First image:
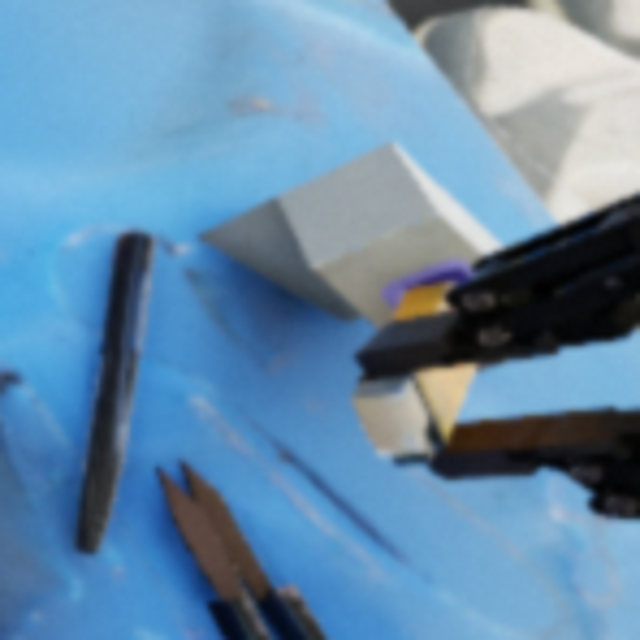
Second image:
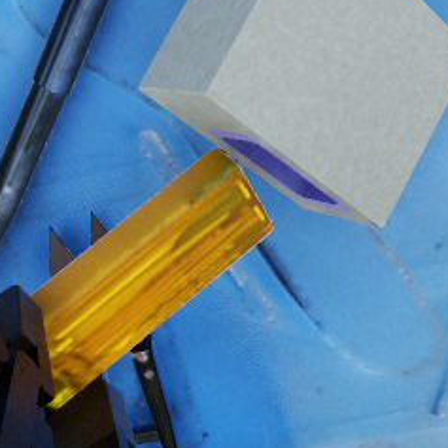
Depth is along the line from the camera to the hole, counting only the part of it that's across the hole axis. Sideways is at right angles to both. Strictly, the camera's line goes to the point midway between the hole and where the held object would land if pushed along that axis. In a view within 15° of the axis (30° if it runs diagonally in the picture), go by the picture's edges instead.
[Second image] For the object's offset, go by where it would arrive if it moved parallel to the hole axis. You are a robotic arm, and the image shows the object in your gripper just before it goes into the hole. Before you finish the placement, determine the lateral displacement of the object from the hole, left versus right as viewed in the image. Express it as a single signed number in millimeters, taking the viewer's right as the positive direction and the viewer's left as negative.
-4.9 mm

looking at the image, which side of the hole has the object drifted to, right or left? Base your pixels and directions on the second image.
left

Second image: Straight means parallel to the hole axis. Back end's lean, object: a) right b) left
b

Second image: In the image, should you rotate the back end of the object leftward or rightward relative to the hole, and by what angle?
Rightward, 21.9°
